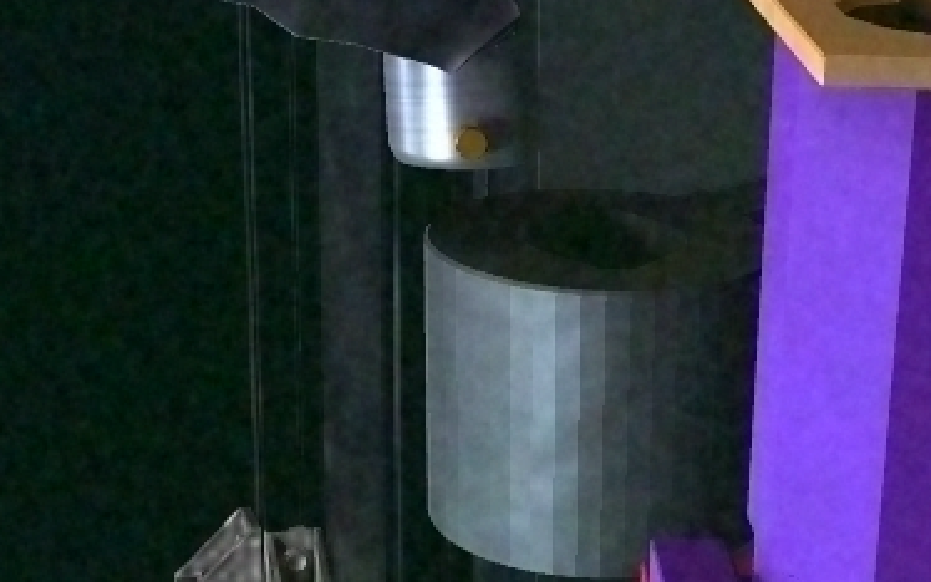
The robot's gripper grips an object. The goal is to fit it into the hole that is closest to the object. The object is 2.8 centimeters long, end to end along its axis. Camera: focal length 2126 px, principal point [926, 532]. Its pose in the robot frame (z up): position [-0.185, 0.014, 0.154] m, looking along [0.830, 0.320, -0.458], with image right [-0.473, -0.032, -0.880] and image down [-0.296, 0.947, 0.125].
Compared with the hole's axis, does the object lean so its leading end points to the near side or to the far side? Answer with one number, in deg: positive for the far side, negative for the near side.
-4
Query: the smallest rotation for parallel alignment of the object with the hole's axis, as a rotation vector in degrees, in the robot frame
[1, 0, -5]
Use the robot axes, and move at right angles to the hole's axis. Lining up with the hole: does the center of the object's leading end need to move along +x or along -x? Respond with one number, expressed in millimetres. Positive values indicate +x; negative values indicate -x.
-9.0
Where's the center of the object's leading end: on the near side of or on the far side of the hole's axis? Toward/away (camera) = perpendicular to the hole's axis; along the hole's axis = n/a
far side
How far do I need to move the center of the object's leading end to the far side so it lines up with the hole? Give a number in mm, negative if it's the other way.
-3.5
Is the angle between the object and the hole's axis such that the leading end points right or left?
right
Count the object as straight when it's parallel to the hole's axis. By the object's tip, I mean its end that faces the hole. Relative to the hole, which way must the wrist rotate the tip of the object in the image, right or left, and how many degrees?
Left, 3 degrees
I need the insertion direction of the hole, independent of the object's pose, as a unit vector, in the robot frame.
[0.11, 0.99, 0.00]
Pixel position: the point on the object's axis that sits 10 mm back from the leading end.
[462, 79]
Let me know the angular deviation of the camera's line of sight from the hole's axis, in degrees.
73°
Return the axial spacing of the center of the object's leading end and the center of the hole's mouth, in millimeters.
9.1 mm
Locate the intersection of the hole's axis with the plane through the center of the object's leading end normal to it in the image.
[606, 169]
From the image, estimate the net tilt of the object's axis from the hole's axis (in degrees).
5°
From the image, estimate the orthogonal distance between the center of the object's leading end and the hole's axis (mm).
18.4 mm
